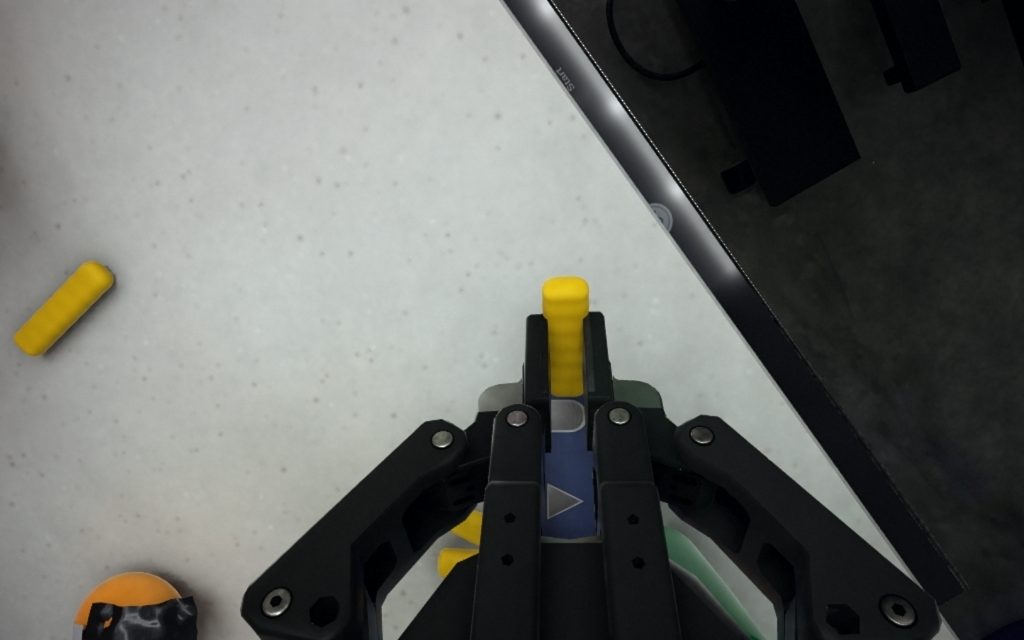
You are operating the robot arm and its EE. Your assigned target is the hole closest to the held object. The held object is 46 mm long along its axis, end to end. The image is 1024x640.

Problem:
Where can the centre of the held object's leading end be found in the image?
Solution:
(566, 390)

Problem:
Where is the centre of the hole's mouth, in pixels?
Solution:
(558, 415)

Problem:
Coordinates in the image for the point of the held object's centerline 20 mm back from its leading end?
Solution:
(566, 346)

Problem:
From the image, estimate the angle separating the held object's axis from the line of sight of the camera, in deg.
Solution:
43

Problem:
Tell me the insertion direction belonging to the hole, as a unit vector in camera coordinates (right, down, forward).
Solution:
[0.05, 0.76, 0.65]

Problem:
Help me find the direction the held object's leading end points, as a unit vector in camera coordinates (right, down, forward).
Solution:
[0.07, 0.76, 0.65]

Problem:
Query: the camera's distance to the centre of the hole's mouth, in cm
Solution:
21.4 cm

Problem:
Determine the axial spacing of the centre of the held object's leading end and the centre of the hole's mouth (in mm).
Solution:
10.1

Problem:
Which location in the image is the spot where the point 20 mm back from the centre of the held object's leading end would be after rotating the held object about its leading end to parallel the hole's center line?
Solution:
(567, 346)

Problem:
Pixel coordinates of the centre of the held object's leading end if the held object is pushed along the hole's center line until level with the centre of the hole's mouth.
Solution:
(566, 410)

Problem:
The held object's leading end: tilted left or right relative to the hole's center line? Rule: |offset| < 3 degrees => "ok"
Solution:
ok

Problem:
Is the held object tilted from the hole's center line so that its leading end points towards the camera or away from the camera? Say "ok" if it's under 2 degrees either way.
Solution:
ok

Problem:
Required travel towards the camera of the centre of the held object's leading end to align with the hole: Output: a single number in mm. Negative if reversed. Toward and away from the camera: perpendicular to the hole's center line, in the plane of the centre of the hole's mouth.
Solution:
2.2

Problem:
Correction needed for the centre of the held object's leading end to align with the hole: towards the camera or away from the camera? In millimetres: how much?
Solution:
2.2 mm towards
